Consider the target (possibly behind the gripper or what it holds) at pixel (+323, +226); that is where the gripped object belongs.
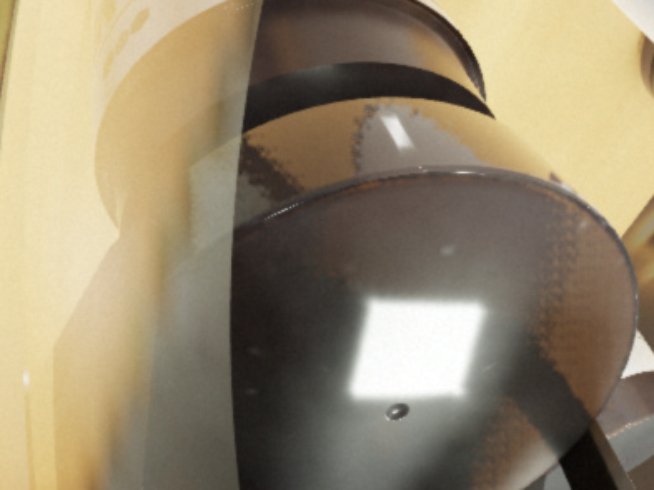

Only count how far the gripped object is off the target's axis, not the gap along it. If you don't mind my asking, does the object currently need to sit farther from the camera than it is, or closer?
closer
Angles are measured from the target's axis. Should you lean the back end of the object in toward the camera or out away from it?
away
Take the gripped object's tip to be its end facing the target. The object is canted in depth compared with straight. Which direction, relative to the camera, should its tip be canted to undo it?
Toward the camera
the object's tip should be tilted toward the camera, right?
yes
